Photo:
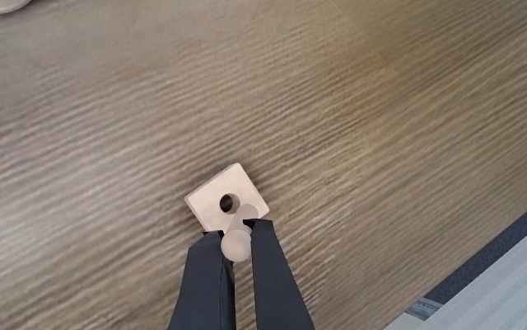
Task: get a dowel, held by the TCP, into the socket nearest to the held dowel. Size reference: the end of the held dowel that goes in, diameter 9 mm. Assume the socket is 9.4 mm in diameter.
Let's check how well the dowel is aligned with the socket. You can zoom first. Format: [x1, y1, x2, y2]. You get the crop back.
[190, 150, 310, 270]
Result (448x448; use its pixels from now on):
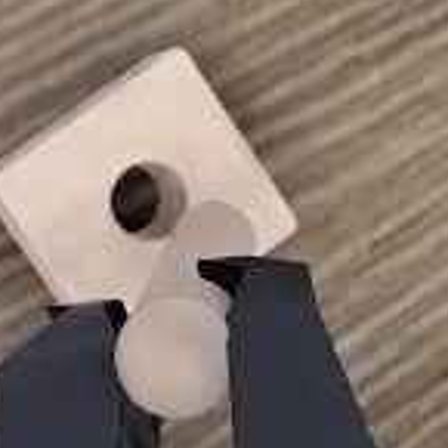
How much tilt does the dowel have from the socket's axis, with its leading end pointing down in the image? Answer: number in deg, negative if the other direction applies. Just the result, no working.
-6.2
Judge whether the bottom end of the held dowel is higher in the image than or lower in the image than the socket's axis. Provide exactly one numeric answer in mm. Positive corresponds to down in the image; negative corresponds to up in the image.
3.7
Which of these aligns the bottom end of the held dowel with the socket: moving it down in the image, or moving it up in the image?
up
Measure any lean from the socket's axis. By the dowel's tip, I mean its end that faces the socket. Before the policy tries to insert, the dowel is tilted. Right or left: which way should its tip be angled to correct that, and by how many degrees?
Left, 19.1 degrees
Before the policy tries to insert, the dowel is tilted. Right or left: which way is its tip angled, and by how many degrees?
Right, 19.1 degrees
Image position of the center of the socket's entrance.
(150, 201)
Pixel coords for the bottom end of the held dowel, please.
(214, 242)
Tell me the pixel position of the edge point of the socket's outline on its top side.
(150, 161)
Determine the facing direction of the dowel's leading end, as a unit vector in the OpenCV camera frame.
[0.02, -0.03, 1.00]
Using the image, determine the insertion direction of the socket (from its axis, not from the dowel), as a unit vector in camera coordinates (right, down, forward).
[-0.31, 0.07, 0.95]
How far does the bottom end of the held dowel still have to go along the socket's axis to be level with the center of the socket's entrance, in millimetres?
Can't tell exactly when looking along the axis: about 21 to 41 mm. A look from the side would help.
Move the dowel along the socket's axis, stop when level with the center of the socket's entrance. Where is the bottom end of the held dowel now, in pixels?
(146, 230)
